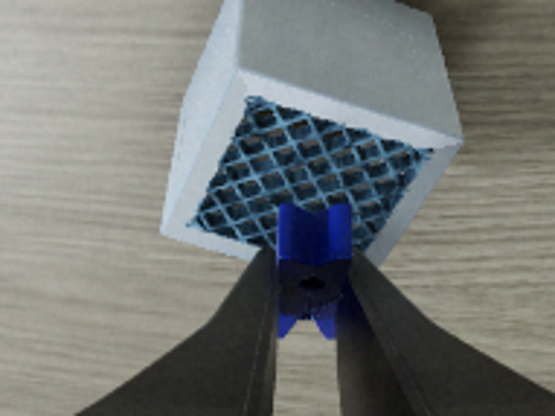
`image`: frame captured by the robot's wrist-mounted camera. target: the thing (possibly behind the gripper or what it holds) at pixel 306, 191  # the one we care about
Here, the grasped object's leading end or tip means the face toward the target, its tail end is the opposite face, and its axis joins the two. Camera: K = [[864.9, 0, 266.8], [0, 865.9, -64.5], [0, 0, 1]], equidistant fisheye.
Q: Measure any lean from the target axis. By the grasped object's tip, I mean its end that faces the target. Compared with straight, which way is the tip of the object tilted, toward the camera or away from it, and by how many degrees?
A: Toward the camera, 24°
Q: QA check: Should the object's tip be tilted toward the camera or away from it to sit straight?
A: The tip should be tilted 24° away from the camera.
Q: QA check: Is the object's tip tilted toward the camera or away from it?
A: The tip is tilted 24° toward the camera.
